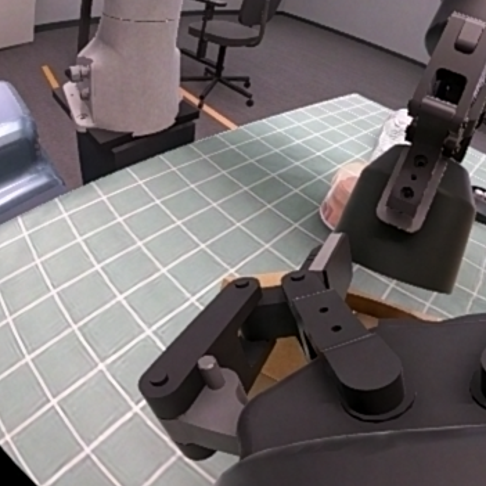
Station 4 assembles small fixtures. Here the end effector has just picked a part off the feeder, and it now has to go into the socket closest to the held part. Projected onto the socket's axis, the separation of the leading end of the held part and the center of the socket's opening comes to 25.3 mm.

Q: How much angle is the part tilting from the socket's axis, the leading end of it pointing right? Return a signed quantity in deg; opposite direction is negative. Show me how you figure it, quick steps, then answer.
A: Leading end at (389, 270)
20 mm back along its center line: (401, 238)
If it were straight, that would be at (400, 237)
The difference has a component of 0.8 px right
At about 1.73 px/mm, that's 0.8 / 1.73 = 0.5 mm
Its rear end leans asin(0.5 / 20) = 1° that way, so its leading end points left
=> -1
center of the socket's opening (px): (380, 315)
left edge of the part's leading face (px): (327, 245)
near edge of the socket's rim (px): (375, 332)
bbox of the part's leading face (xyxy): [326, 245, 451, 294]
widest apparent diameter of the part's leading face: 134 px
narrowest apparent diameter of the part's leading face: 13 px
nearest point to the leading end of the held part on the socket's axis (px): (395, 273)
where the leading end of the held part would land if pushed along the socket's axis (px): (374, 310)
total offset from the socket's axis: 8.5 mm
